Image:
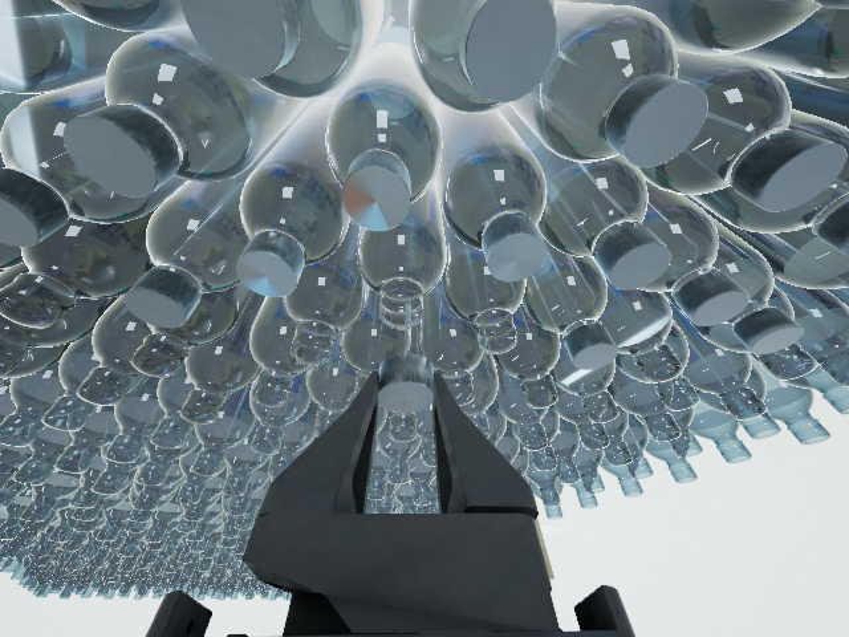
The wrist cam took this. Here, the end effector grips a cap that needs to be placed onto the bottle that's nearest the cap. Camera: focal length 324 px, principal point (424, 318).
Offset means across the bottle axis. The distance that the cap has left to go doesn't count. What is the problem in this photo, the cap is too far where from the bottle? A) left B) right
B
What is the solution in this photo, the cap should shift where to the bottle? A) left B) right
A
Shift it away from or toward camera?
Toward
